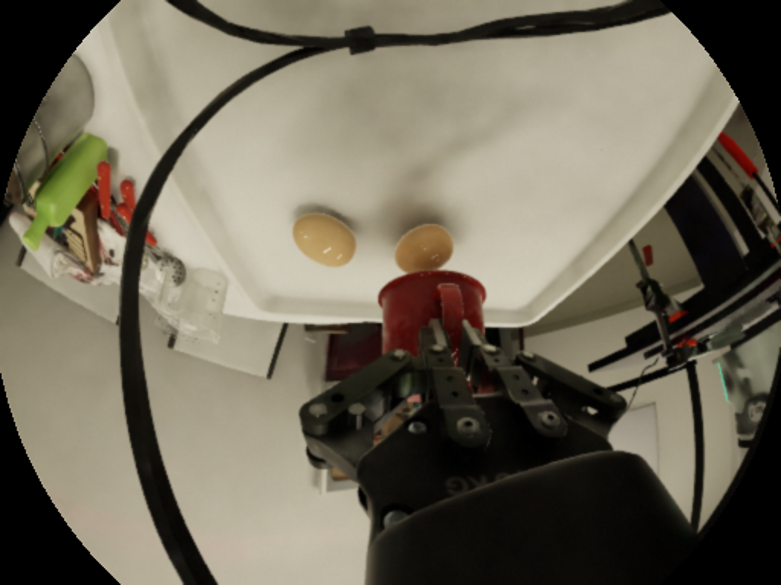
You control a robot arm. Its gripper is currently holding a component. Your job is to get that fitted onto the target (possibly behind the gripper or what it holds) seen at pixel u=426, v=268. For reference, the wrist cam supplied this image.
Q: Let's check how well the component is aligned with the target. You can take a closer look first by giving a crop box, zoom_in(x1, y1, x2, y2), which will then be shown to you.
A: zoom_in(370, 190, 530, 350)
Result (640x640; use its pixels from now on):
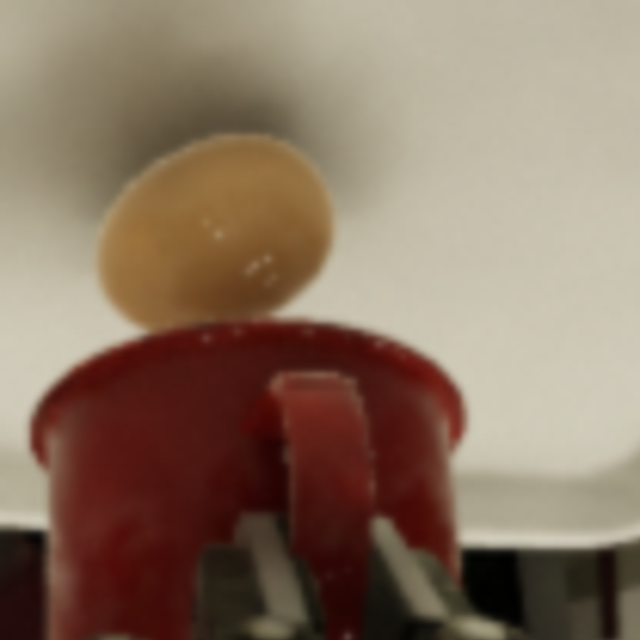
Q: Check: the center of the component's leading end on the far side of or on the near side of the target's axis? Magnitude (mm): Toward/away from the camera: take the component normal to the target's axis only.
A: Hard to tell from this view: somewhere between 7.0 mm to the near side and 5.0 mm to the far side. I'd look again from closer, or from another side.
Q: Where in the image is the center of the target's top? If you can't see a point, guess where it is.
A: [226, 312]
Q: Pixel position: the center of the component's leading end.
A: [246, 429]
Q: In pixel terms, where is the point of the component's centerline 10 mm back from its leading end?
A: [248, 471]
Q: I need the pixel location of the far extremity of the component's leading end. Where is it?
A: [249, 512]
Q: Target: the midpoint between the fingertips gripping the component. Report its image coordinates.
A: [305, 571]
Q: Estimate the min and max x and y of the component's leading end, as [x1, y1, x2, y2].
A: [33, 312, 459, 512]
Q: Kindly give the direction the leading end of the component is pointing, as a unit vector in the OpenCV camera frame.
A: [0.02, -0.88, 0.48]
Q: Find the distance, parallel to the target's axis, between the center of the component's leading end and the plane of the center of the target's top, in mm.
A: 28.6 mm
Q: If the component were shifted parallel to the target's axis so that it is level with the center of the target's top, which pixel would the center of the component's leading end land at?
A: [240, 316]
